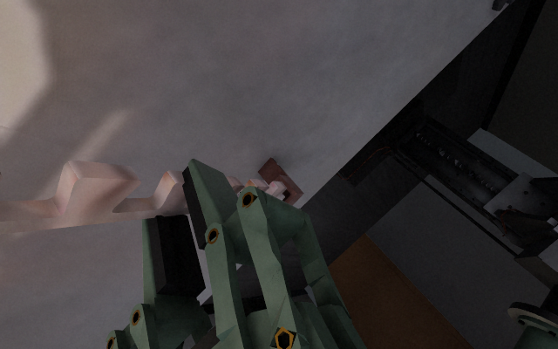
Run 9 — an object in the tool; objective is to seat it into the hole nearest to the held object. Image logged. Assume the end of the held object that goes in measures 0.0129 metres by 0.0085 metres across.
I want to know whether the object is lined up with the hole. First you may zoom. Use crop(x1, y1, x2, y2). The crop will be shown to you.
crop(230, 150, 330, 250)
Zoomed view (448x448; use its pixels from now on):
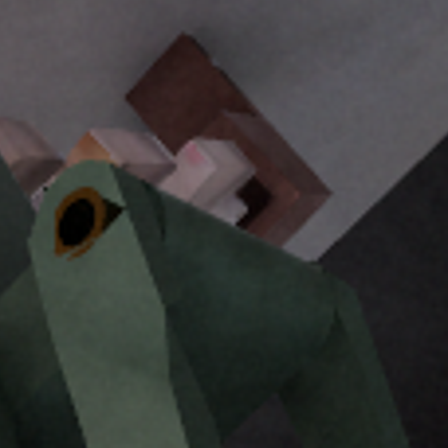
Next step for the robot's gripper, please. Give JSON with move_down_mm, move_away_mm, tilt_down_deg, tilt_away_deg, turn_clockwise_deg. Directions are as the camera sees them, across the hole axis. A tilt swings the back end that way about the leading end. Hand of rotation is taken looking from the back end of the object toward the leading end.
{"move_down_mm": -2.2, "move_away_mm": -3.0, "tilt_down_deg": 0, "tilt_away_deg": 0, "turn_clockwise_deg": -2}
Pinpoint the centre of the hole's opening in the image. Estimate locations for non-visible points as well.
[240, 204]
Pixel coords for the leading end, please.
[222, 213]
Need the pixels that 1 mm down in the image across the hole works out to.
3.9
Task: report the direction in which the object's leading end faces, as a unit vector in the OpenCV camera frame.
[0.36, 0.06, 0.93]
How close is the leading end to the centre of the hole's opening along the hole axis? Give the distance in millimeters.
Hard to tell at this size: probably 0 to 32 mm. A closer look would help.
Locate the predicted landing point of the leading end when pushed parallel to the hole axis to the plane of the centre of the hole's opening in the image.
[229, 213]
